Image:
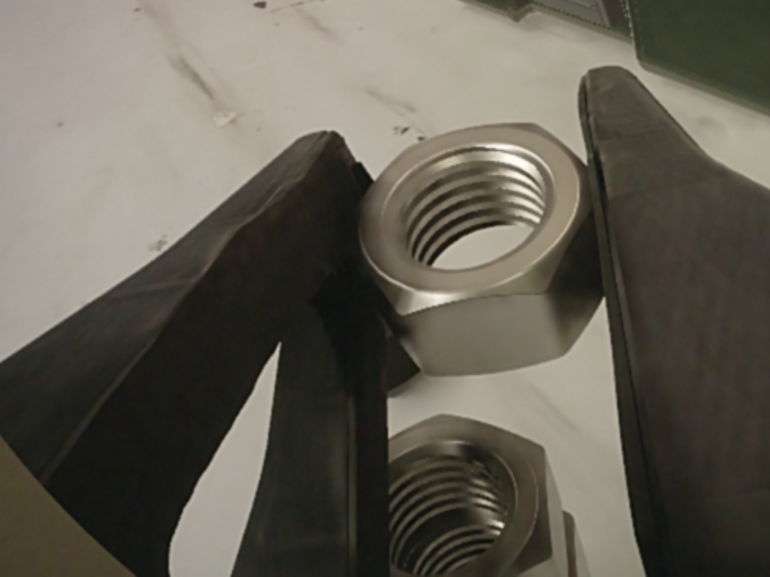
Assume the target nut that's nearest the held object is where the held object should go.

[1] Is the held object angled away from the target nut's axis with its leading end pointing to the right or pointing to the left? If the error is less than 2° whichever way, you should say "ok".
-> ok
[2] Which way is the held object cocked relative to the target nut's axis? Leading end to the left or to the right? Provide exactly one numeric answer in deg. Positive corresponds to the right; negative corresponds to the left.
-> +1
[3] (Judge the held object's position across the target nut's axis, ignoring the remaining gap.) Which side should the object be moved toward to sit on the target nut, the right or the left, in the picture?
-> left
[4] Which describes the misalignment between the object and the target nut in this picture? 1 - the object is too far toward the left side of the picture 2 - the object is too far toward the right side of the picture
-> 2
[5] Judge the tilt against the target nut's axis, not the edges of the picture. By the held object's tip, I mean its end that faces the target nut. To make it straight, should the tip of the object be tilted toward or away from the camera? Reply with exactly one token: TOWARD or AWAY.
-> TOWARD
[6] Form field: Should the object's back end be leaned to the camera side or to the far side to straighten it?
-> The back end should be leaned 4° to the far side.
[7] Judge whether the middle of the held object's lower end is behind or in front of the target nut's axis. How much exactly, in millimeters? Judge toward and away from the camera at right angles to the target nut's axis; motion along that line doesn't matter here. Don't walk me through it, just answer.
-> behind, 10.6 mm
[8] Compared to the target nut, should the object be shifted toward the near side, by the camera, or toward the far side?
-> Toward the near side, 10.6 mm.
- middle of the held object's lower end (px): (495, 283)
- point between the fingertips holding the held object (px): (473, 166)
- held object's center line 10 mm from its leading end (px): (472, 218)
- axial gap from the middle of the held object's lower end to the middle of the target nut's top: 16.3 mm
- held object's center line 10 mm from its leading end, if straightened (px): (472, 212)
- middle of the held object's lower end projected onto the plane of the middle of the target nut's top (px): (528, 385)
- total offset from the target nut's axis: 17.7 mm
